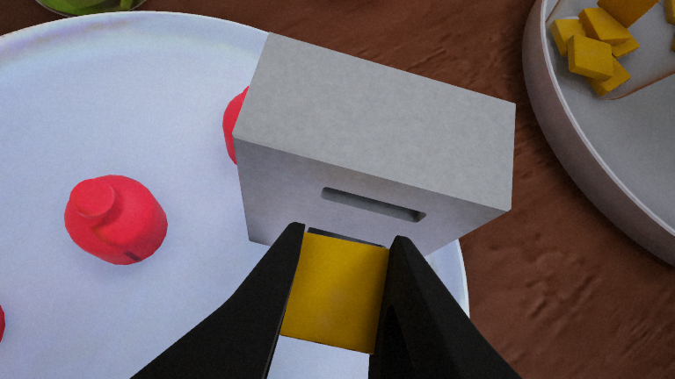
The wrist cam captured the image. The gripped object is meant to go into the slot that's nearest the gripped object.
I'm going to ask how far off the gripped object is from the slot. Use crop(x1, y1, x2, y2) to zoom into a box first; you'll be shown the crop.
crop(210, 119, 470, 379)
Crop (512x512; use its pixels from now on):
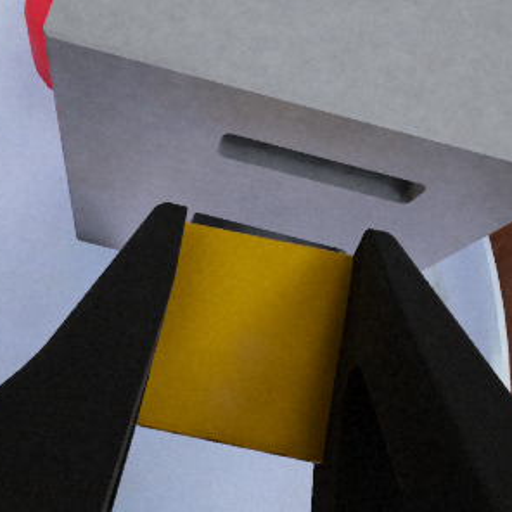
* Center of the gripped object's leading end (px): (267, 241)
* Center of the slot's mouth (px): (319, 170)
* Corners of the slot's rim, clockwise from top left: (223, 131), (430, 186), (406, 205), (215, 154)
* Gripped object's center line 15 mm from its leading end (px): (242, 371)
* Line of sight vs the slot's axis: 68.6 degrees
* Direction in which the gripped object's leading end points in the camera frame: [0.19, -0.93, 0.32]
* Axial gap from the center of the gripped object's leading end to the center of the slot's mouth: 10.2 mm
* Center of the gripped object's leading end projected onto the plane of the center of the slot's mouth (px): (283, 162)
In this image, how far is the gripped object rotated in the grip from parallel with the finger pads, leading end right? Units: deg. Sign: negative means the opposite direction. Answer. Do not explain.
-0.1
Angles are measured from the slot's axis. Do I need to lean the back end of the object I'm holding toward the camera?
Yes.
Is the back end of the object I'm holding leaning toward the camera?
No.
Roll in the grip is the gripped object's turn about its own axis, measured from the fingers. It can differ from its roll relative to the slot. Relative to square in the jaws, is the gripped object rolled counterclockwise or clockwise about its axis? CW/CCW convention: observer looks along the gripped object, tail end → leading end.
Counterclockwise
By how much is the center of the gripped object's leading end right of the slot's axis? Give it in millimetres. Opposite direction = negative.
-4.5
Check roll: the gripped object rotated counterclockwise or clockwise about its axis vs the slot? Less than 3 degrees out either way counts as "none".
Counterclockwise
